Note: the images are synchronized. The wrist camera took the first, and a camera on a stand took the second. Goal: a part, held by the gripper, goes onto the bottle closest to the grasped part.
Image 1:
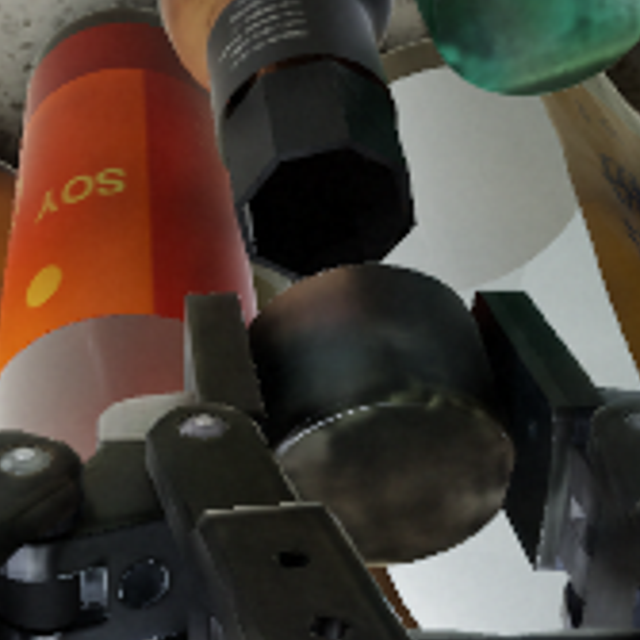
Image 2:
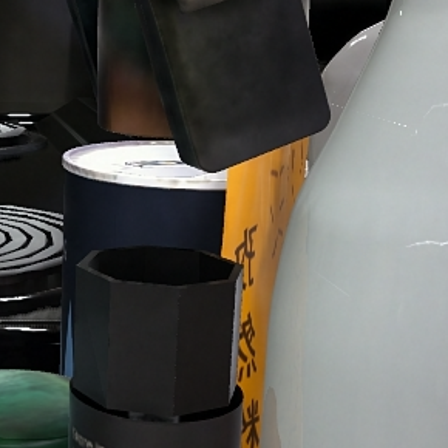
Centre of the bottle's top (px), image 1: [326, 214]
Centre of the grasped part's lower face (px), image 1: [356, 355]
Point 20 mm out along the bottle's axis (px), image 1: [345, 303]
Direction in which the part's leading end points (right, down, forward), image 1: [-0.02, -0.65, 0.76]
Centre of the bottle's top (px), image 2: [159, 265]
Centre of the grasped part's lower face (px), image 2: [199, 125]
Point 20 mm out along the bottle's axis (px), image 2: [164, 148]
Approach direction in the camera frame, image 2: [0.00, 0.98, 0.21]
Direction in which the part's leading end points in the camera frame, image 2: [0.02, 0.97, 0.23]
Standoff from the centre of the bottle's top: 23 mm
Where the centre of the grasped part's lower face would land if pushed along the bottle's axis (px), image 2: [192, 260]
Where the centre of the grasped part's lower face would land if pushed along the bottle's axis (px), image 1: [333, 248]

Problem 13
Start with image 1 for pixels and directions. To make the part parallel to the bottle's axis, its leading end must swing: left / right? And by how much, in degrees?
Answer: 0 deg

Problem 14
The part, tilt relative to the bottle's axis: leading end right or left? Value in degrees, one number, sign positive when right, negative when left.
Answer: 0

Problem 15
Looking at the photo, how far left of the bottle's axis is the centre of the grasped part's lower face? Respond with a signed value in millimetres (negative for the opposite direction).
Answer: 0

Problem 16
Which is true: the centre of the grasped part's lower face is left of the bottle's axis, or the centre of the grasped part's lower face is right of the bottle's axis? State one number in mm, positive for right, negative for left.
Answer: 0

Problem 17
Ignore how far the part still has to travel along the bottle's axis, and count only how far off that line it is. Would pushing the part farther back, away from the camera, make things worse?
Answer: Yes
